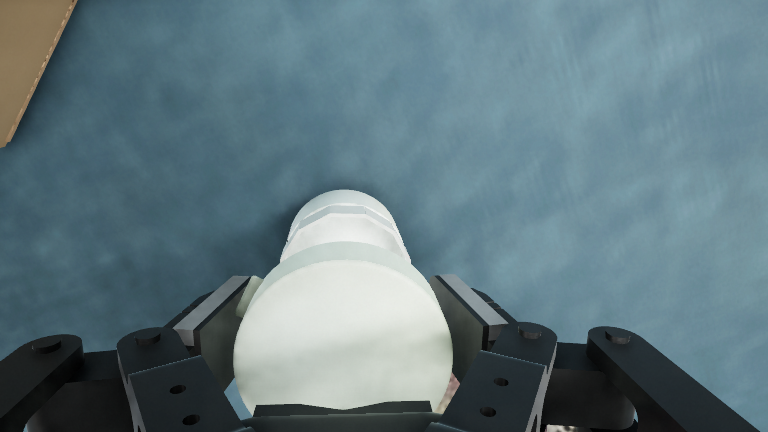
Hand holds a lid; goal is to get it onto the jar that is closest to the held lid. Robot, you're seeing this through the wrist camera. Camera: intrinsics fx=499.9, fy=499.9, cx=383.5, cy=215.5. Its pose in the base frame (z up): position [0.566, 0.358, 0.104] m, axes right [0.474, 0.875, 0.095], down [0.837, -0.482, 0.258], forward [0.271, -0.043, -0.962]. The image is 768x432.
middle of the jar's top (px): (346,276)
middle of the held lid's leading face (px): (345,333)
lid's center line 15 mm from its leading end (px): (344,363)
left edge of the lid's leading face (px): (245,339)
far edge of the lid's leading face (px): (349,418)
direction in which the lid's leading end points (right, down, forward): [-0.07, -0.25, 0.96]
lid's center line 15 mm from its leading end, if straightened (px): (346,363)
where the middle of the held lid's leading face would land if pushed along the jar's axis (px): (342,260)

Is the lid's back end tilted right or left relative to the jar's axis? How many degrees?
left, 1.3 deg

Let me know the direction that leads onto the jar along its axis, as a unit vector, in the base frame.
[0.00, 0.00, -1.00]

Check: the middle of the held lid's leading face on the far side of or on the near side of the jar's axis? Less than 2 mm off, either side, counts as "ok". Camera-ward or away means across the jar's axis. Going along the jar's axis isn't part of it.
near side

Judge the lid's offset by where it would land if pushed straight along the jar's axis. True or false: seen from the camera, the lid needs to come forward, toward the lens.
False

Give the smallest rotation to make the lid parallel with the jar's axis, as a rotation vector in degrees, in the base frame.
[-1, 1, 0]

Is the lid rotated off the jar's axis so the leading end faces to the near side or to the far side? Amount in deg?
far side, 0.3 deg
